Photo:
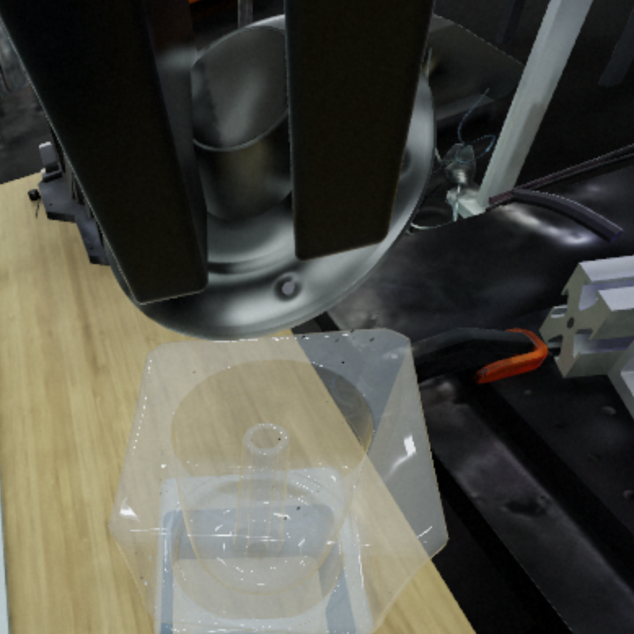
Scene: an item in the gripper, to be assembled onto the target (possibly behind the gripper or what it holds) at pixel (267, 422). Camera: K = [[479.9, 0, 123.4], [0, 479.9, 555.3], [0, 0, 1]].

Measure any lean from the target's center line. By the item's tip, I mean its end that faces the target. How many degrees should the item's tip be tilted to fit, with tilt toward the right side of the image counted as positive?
-6°
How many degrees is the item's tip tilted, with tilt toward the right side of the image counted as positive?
6°
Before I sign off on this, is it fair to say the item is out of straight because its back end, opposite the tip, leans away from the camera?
No
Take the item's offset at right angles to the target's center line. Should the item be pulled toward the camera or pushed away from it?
pushed
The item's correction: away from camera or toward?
Away from the camera.
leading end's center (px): (250, 184)
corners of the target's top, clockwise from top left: (147, 340), (409, 322), (456, 550), (103, 537)
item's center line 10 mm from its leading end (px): (238, 89)
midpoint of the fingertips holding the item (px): (247, 169)
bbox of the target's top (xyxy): [103, 322, 456, 550]
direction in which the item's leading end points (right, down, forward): [0.35, 0.04, 0.94]
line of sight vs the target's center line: 46 degrees
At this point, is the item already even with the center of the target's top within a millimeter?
no
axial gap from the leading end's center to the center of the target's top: 34.5 mm
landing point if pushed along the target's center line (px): (243, 434)
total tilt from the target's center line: 30 degrees
